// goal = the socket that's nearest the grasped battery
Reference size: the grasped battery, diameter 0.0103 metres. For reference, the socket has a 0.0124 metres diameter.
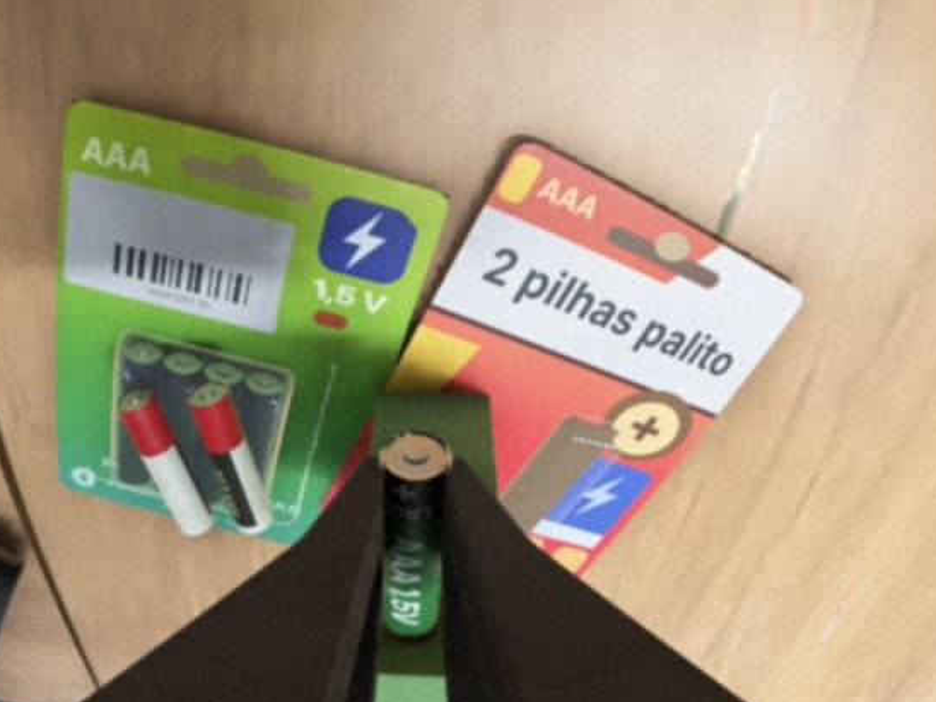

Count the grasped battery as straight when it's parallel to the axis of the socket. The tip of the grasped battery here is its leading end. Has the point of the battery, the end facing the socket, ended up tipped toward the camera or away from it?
Away from it
